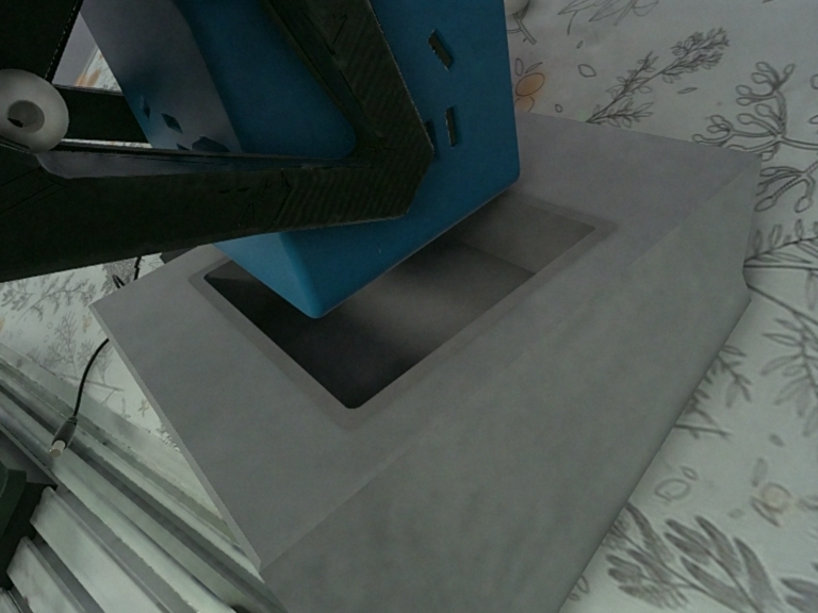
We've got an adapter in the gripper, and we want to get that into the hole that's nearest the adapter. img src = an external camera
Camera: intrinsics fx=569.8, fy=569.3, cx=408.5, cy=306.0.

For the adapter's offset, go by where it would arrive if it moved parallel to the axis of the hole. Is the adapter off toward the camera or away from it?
away
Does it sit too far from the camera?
Yes.
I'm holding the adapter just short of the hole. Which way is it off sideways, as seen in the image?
Left.
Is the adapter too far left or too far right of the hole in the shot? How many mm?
Left, 4.6 mm
